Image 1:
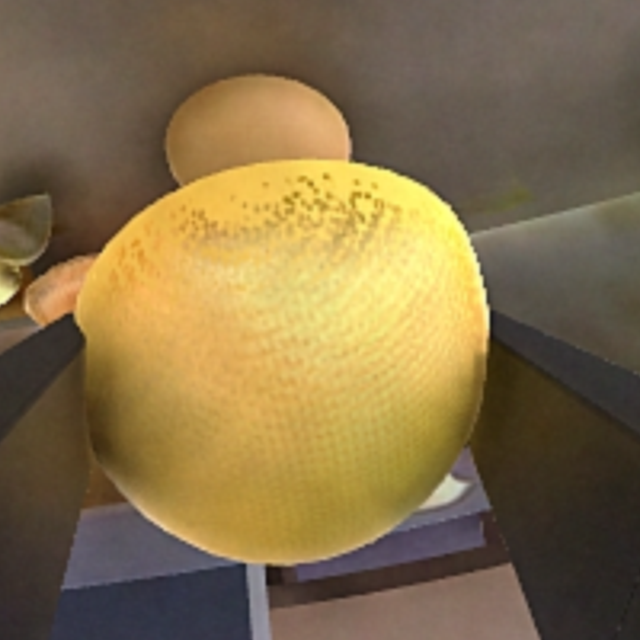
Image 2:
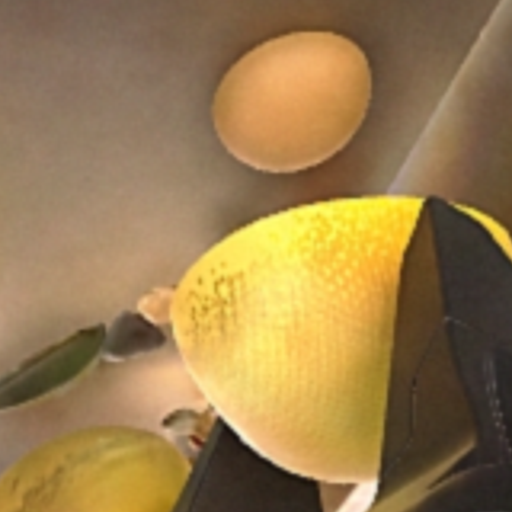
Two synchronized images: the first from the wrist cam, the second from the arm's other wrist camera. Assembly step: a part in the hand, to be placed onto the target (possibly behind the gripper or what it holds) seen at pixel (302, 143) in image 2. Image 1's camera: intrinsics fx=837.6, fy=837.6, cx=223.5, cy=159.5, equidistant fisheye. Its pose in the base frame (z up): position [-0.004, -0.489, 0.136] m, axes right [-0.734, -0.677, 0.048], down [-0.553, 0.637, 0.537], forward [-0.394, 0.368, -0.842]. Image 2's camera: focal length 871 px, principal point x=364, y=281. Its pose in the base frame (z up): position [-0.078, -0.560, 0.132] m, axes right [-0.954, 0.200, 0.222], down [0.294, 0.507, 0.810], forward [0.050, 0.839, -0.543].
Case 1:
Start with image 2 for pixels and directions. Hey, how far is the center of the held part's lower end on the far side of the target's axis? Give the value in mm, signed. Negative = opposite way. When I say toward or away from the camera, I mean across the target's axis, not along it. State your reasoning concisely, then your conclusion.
Image 2: leading end at x=353, y=296, target at x=302, y=143
Image 1: leading end at x=288, y=341, target at x=264, y=184
Let g be the gap along the axis, d the offset away from image 2's camera, and s the offset to the right in image 2
s ≈ 2.0 mm
In image 2 it looks 26.4 mm out along the axis: 0.74 g + 0.68 d - 0.01 s = 26.4
In image 1 it looks -0.1 mm across the axis (right is positive): -0.83 d + 0.55 s = -0.1
Solving: g = 34.4 mm, d = 1.4 mm
=> 1.4
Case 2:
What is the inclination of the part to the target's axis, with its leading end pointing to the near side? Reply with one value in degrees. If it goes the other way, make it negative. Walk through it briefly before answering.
Leading end at x=353, y=296
20 mm back along its center line: x=383, y=405
If it were straight, that would be at x=381, y=402
The difference has a component of 3.6 px to the far side
At about 2.74 px/mm, that's 3.6 / 2.74 = 1.3 mm
Its tail end leans asin(1.3 / 20) = 4° that way, so its leading end points to the near side
=> 4
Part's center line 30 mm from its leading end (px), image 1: x=303, y=534
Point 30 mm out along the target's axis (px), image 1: x=283, y=306
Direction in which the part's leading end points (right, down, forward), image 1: [-0.01, -0.58, 0.81]
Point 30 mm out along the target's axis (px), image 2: x=335, y=272
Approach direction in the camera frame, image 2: [-0.22, -0.81, 0.54]
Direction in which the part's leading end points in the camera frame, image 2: [-0.24, -0.84, 0.49]
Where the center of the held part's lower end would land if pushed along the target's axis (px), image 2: x=314, y=145
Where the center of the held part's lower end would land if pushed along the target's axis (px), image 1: x=265, y=196
